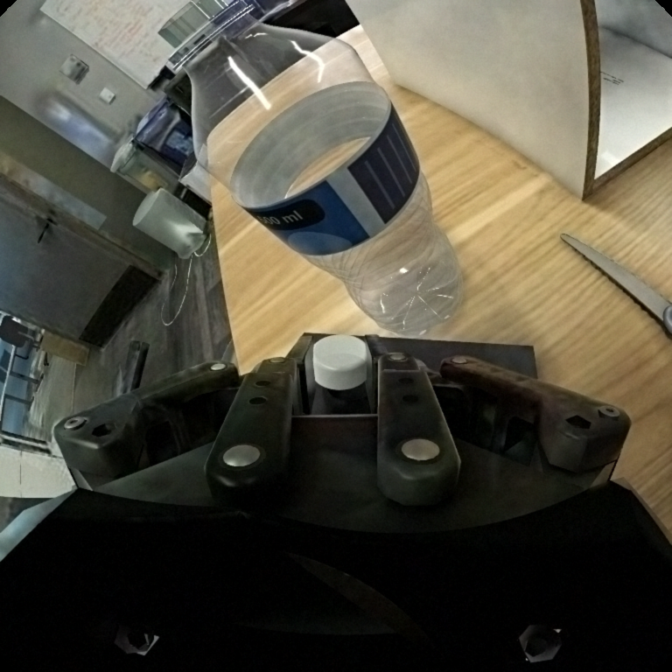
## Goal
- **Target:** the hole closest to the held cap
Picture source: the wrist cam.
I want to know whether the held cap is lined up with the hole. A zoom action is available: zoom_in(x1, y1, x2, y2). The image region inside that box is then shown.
zoom_in(290, 310, 440, 460)
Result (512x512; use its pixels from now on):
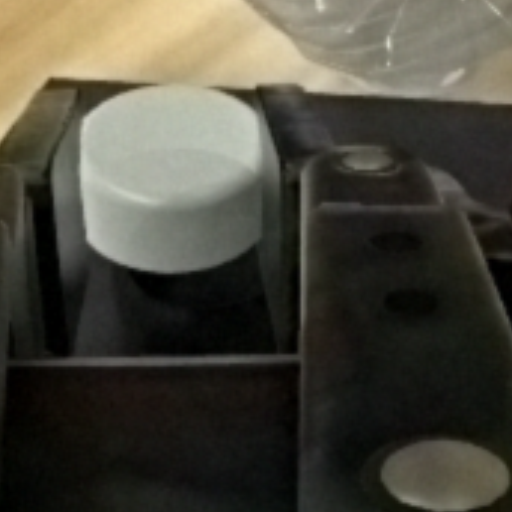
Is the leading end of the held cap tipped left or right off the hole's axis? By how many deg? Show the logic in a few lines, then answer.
Leading end at (174, 205)
10 mm back along its center line: (171, 143)
If it were straight, that would be at (157, 145)
The difference has a component of 13.6 px right
At about 8.07 px/mm, that's 13.6 / 8.07 = 1.7 mm
Its tail end leans asin(1.7 / 10) = 10° that way, so its leading end points left
=> 10° left
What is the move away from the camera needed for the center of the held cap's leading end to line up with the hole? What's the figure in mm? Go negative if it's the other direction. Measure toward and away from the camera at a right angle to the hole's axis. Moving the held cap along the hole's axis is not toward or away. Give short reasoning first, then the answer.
Leading end at (174, 205), hole at (216, 241)
Gap along the axis ≈ 14.5 mm
Pushed straight in, it lands at (195, 284)
Its miss has a component of 35.8 px towards the camera
Scale that way ≈ 4.81 px/mm
Offset = 35.8 / 4.81 = 7.4 mm
=> 7.4
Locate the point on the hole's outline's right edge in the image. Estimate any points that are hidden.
(304, 218)
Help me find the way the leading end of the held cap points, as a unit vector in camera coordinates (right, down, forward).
[0.04, 0.83, 0.55]
